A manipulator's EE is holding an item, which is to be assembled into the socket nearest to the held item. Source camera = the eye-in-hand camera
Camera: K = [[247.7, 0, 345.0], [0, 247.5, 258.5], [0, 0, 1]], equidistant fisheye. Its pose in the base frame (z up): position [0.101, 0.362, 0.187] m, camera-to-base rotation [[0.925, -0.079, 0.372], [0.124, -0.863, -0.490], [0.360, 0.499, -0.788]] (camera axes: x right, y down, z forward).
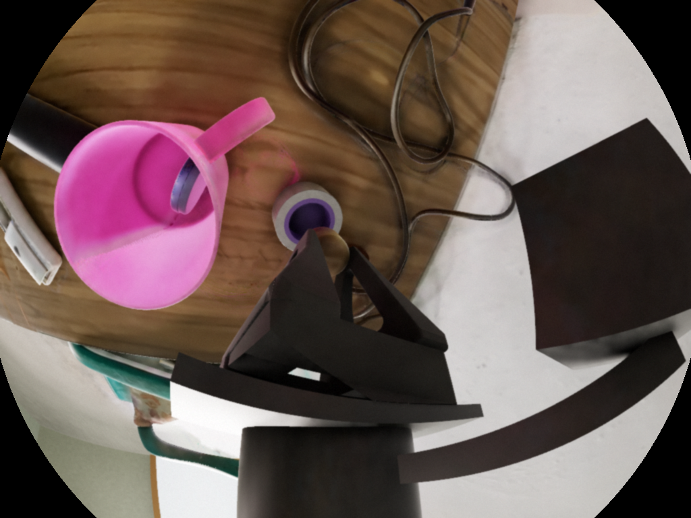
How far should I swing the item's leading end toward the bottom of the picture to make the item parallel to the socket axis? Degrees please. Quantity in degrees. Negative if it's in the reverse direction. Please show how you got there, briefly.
Leading end at (320, 246)
20 mm back along its center line: (328, 257)
If it were straight, that would be at (330, 263)
The difference has a component of 6.2 px toward the top of the picture
At about 1.54 px/mm, that's 6.2 / 1.54 = 4.0 mm
Its rear end leans asin(4.0 / 20) = 12° that way, so its leading end points toward the bottom of the picture
Answer: -12

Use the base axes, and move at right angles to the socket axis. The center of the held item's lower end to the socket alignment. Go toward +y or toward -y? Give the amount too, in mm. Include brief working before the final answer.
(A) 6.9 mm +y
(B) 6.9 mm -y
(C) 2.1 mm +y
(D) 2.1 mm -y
Move to the right ≈ 1.8 mm, along [0.99, 0.13, 0.00]
Move toward the bottom of the picture ≈ -1.9 mm, along [0.13, -0.99, 0.00]
y: 1.8 × 0.13 + -1.9 × -0.99 = 2.1 mm
Answer: C

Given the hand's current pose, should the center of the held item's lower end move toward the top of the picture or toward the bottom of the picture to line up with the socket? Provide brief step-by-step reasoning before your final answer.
Leading end at (320, 246), socket at (310, 223)
Gap along the axis ≈ 33.4 mm
Pushed straight in, it lands at (307, 225)
Its miss has a component of 2.4 px toward the bottom of the picture
Scale that way ≈ 1.25 px/mm
Offset = 2.4 / 1.25 = 1.9 mm
Answer: up

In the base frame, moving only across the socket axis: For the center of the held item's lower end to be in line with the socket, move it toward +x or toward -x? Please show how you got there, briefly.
Move to the right ≈ 1.8 mm, along [0.99, 0.13, 0.00]
Move toward the bottom of the picture ≈ -1.9 mm, along [0.13, -0.99, 0.00]
x: 1.8 × 0.99 + -1.9 × 0.13 = 1.5 mm
Answer: +x

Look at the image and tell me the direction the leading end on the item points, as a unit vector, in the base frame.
[0.08, -0.19, -0.98]

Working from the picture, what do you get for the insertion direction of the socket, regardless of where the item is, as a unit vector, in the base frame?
[0.00, 0.00, -1.00]

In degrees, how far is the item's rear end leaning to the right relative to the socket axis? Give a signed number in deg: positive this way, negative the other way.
-3

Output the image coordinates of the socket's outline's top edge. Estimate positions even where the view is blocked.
(308, 202)

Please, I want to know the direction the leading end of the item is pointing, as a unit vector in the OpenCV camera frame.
[-0.30, -0.33, 0.90]

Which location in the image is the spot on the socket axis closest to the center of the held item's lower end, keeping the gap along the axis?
(323, 243)

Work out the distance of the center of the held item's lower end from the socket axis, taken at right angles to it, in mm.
2.6 mm
